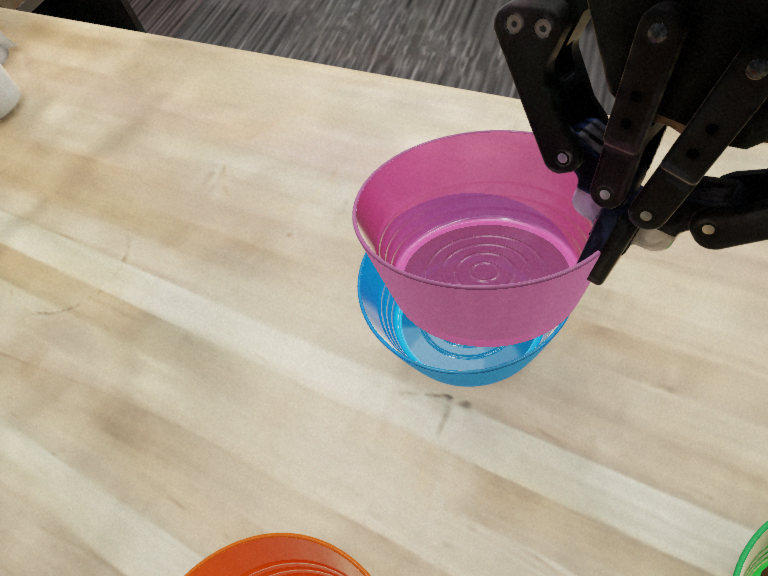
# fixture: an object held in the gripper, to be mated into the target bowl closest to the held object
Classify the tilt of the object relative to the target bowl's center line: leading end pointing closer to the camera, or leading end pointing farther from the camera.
closer
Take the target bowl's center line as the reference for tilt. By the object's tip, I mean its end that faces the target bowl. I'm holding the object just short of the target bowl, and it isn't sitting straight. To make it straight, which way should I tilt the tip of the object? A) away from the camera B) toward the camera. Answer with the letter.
A
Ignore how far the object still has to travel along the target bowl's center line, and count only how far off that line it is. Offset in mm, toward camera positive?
12.8 mm
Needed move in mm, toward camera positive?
-12.8 mm
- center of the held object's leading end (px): (484, 277)
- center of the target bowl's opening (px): (464, 273)
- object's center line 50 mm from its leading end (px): (483, 195)
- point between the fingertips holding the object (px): (595, 267)
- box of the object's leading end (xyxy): [392, 221, 582, 349]
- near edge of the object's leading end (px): (492, 349)
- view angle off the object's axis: 47 degrees
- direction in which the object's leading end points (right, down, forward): [0.14, 0.72, 0.68]
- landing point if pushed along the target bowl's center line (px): (485, 291)
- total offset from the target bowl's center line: 1.64 cm
